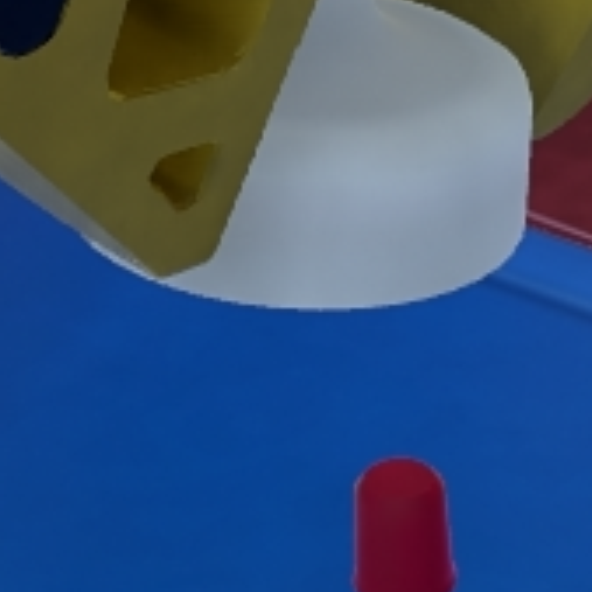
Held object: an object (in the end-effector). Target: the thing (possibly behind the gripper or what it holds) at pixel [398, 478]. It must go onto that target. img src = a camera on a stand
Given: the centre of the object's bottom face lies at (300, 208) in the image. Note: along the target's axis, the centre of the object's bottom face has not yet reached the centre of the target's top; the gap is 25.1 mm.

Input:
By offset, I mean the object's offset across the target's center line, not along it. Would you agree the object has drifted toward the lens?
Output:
Yes
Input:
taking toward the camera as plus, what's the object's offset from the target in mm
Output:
+2.1 mm
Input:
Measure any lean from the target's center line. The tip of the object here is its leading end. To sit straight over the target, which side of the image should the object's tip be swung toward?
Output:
Right
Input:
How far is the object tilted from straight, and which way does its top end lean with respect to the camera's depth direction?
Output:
4 degrees, top end away from the camera
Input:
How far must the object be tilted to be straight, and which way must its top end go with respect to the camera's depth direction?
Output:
4 degrees, top end toward the camera
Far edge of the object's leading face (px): (295, 121)
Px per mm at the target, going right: 12.7
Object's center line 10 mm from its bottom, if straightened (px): (289, 77)
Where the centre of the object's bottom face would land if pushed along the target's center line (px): (324, 496)
